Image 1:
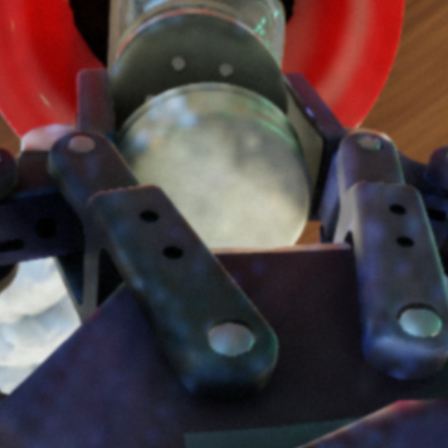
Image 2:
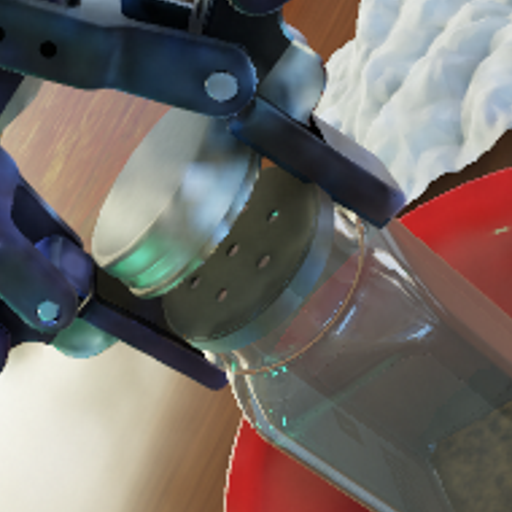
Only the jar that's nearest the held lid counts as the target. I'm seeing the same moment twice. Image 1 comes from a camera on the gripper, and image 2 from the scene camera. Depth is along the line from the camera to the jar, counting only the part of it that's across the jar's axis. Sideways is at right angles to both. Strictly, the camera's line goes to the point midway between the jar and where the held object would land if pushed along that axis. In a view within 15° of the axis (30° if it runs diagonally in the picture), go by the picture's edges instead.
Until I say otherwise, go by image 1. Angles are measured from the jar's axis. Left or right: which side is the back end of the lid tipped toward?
Right
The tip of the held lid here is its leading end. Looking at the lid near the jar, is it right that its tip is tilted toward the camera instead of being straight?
Yes
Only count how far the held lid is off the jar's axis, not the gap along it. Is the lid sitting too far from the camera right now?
Yes
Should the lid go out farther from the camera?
No
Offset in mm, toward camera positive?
-14.8 mm
